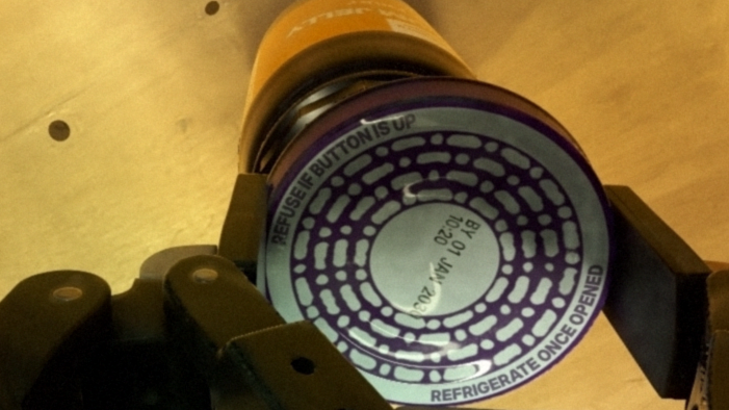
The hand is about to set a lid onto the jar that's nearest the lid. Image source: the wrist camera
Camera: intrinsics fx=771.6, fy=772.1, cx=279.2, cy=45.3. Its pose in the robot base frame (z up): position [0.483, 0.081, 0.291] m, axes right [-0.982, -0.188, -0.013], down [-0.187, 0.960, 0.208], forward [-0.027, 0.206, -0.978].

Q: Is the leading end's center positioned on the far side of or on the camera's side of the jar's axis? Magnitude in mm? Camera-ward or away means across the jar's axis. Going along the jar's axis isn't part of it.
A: Camera's side, 3 mm

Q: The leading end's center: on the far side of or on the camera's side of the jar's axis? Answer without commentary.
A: Camera's side

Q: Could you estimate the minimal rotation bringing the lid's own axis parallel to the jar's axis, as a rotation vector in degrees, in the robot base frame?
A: [6, 0, 0]

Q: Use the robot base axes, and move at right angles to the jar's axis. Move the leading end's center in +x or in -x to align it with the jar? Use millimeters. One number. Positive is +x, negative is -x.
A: 4

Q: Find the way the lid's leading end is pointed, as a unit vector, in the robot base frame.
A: [0.00, -0.10, -1.00]

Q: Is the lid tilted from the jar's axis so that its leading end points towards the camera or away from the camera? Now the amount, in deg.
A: Towards, 5°

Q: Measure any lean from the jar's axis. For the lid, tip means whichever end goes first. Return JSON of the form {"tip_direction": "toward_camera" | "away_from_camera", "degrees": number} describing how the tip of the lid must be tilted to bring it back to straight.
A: {"tip_direction": "away_from_camera", "degrees": 5}

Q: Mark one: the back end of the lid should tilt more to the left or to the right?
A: right

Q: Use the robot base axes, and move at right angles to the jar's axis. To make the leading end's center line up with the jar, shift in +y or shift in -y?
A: +y
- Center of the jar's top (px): (386, 215)
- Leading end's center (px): (427, 236)
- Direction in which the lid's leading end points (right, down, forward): [0.03, -0.30, 0.95]
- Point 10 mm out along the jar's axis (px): (392, 235)
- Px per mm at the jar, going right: 4.5
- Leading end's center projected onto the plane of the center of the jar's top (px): (410, 193)
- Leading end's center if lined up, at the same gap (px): (400, 262)
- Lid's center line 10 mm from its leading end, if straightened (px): (437, 261)
